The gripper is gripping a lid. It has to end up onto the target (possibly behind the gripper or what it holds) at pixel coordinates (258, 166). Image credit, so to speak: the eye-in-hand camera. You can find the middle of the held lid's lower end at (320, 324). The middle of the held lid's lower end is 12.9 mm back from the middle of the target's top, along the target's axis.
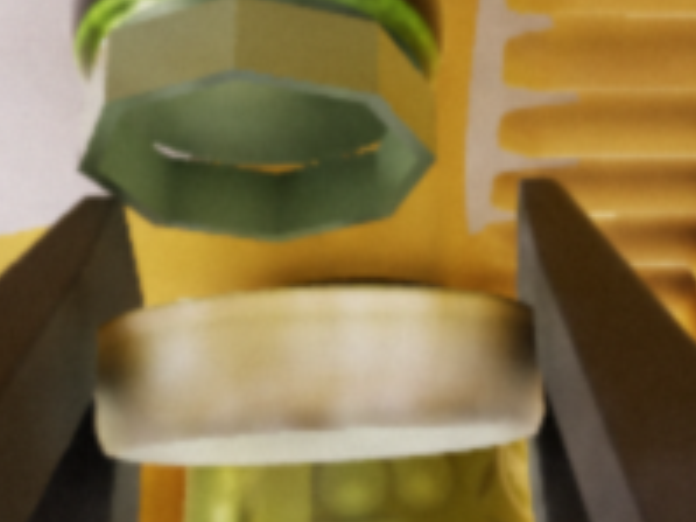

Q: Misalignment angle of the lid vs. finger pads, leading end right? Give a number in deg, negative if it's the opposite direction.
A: 0
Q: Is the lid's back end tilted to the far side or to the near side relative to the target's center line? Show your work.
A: If it were straight, the lid would be seen about 68° from end-on
It's seen about 81° from end-on
Its back end leans 81 - 68 = 13° to the far side, so its leading end points to the near side
Answer: far side
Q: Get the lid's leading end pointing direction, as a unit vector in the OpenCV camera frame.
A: [-0.06, -0.98, 0.19]
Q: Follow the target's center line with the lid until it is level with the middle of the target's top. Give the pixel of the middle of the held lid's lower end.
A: (321, 170)
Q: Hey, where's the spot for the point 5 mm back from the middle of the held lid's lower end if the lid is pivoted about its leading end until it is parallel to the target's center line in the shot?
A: (320, 387)
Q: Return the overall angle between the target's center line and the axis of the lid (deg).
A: 14
